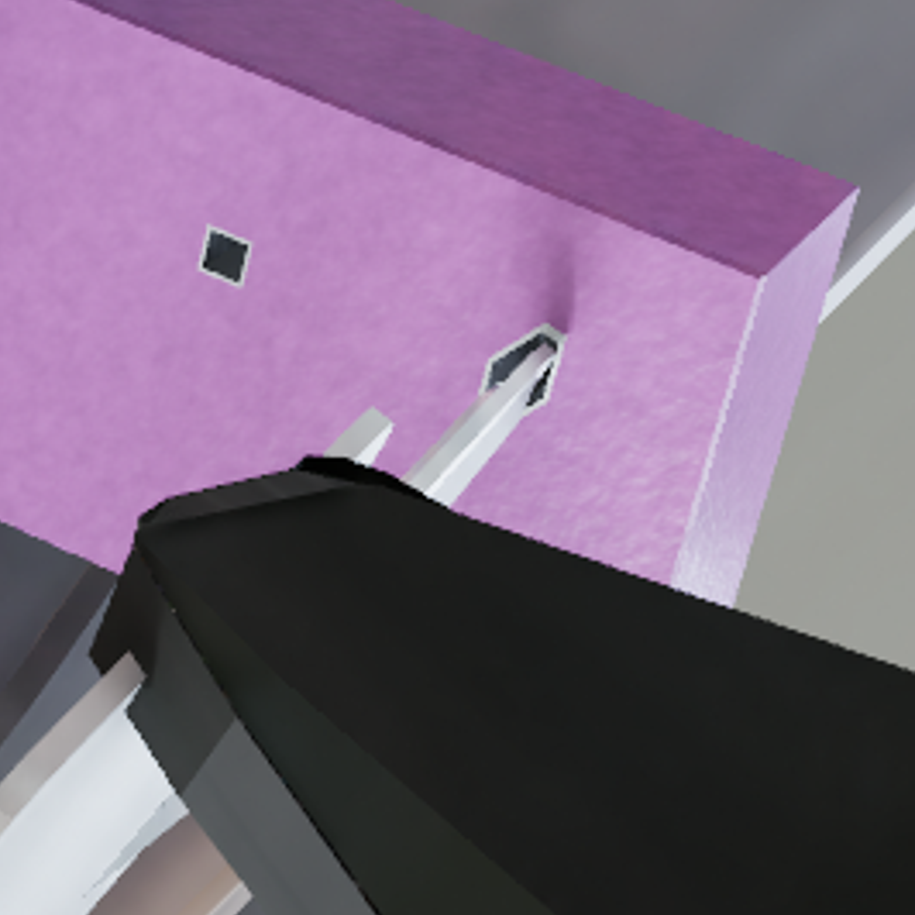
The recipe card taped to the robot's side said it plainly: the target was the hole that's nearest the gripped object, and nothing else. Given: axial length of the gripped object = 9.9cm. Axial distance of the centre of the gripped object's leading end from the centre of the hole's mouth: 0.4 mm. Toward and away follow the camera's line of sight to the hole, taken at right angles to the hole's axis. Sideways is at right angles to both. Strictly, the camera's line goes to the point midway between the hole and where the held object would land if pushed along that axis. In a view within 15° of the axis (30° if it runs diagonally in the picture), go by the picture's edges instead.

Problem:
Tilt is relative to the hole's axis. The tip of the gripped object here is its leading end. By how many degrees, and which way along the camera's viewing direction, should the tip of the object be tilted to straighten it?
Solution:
3° toward the camera

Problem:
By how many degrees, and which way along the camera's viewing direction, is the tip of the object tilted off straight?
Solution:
3° away from the camera

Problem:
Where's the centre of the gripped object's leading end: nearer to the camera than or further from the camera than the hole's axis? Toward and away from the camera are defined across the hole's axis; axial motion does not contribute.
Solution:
Nearer

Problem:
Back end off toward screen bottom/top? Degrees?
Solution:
Toward screen bottom, 4°
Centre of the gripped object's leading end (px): [542, 359]
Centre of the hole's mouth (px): [518, 380]
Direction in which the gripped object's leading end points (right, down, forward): [0.23, -0.24, 0.94]
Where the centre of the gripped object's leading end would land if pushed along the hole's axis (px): [545, 357]
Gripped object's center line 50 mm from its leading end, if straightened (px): [113, 728]
